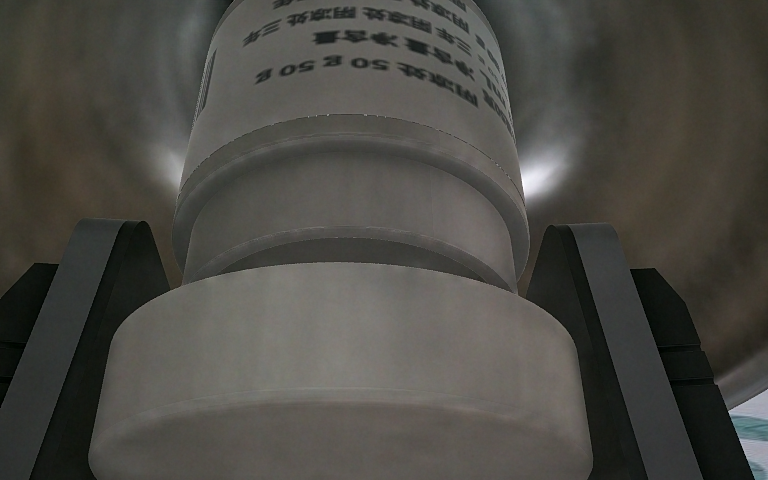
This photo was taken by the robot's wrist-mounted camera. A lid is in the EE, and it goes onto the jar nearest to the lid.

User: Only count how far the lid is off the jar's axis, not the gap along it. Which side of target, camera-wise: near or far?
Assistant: Near.

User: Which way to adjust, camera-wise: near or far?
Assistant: Far.

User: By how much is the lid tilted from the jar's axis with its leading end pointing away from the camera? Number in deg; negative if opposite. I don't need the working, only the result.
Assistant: -6

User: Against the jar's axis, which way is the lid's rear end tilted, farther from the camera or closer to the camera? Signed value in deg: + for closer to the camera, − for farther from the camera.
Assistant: -6
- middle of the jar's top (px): [350, 333]
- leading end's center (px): [346, 375]
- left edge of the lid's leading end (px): [117, 372]
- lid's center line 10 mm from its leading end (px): [344, 464]
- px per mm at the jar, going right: 7.9
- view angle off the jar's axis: 59°
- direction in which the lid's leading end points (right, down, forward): [-0.01, -0.85, 0.53]
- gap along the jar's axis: 9.2 mm
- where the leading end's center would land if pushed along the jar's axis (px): [348, 306]
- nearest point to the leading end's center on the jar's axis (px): [348, 399]
